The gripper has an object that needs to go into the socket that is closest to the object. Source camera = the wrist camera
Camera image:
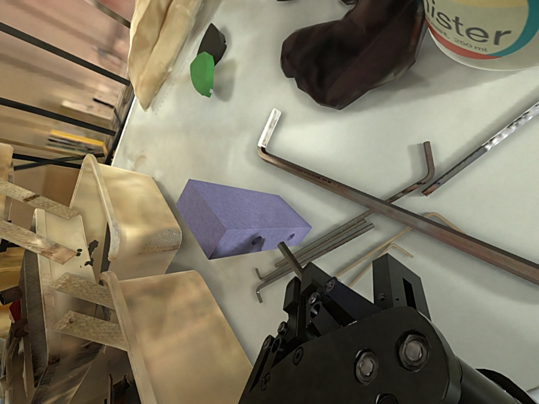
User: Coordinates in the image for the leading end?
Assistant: (280, 243)

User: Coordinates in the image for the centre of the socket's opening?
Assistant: (256, 240)

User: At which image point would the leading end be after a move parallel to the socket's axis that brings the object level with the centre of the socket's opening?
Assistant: (266, 228)

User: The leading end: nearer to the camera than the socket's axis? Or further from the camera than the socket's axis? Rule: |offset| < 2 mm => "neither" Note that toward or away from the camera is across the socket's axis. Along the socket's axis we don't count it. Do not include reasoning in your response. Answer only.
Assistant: nearer

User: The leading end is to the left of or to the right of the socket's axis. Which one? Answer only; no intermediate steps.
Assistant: right

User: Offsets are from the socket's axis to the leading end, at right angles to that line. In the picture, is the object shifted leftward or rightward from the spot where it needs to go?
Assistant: It's shifted rightward.

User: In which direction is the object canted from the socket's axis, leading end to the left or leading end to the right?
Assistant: right
